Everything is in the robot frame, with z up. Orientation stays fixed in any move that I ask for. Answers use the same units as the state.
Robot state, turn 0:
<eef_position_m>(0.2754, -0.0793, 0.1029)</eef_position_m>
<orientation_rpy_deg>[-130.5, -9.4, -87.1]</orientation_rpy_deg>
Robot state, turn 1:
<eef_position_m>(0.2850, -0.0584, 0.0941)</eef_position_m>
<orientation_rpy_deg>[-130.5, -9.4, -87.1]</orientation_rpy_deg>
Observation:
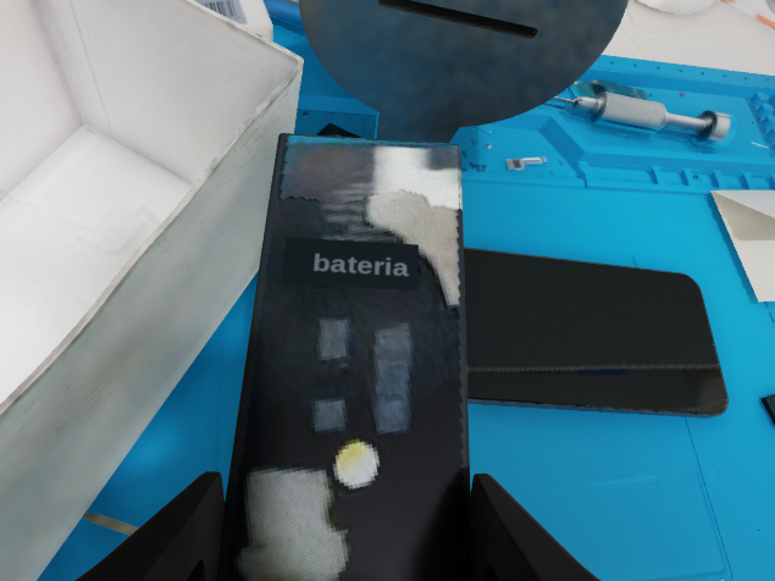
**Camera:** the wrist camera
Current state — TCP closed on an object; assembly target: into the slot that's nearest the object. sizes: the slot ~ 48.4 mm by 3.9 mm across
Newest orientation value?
[-130.5, -9.4, -87.1]

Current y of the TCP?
-0.0584

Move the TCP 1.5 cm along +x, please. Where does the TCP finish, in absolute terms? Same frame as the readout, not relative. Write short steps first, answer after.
Now at (0.2850, -0.0584, 0.0941)
Move by (0.0150, 0.0000, 0.0000)
x: 0.2850 + 0.0150 = 0.3000
y: -0.0584 + 0.0000 = -0.0584
z: 0.0941 + 0.0000 = 0.0941
=> (0.3000, -0.0584, 0.0941)
